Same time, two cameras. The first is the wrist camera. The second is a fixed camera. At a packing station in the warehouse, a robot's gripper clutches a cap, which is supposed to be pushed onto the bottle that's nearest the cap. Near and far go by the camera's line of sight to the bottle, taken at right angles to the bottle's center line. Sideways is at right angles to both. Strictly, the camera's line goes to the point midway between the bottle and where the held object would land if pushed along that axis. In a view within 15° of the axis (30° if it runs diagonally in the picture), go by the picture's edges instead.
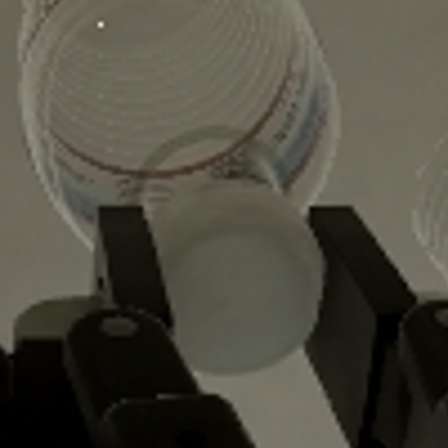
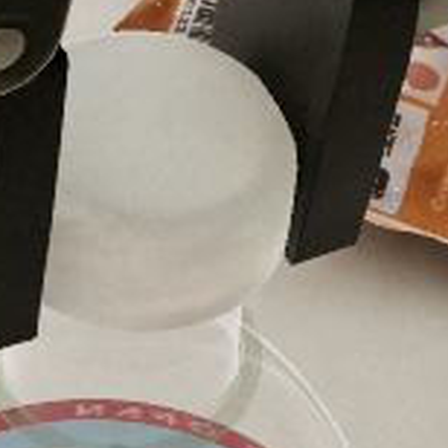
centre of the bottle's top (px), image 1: (222, 234)
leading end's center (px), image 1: (223, 264)
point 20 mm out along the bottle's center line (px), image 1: (246, 298)
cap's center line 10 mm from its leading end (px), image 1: (235, 295)
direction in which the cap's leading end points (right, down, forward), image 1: [0.01, -0.33, 0.94]
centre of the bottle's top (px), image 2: (126, 281)
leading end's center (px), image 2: (135, 214)
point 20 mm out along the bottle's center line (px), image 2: (137, 133)
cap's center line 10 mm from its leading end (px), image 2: (144, 143)
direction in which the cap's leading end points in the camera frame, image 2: [-0.15, 0.66, 0.74]
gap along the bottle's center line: 7.7 mm
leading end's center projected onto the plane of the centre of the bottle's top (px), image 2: (131, 269)
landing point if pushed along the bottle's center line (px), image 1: (214, 241)
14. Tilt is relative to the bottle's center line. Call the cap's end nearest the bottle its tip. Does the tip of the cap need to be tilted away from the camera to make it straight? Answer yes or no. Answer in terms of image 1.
no
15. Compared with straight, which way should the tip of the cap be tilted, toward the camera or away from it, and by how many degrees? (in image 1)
Toward the camera, 3°
